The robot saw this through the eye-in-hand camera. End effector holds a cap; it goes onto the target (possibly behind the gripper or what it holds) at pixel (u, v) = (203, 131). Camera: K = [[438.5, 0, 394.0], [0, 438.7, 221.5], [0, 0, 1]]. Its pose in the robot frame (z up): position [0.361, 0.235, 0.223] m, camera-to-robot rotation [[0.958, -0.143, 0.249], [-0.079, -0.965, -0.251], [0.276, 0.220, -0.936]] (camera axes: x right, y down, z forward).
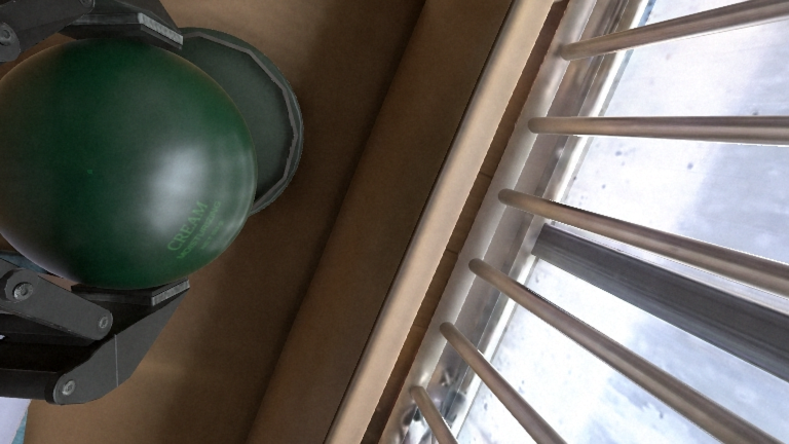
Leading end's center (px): [131, 168]
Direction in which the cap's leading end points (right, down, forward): [-0.23, -0.14, 0.96]

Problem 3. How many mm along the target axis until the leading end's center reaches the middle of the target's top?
Unclear when looking along the axis: about 20 to 40 mm. A side view would settle it.
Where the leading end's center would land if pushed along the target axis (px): [152, 160]
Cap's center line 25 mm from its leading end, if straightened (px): [103, 178]

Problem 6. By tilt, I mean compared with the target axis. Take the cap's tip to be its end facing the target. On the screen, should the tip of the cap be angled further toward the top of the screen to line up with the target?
Yes

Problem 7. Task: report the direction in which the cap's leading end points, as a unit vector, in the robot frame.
[0.04, -0.09, -1.00]

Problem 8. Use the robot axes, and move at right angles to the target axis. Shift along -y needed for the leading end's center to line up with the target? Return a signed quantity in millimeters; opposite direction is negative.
-9.0

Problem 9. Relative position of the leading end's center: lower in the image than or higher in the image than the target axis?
Lower

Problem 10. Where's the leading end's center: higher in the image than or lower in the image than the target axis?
Lower

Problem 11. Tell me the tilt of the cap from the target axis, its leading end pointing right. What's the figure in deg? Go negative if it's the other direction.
3

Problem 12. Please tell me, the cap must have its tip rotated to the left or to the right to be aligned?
To the left.
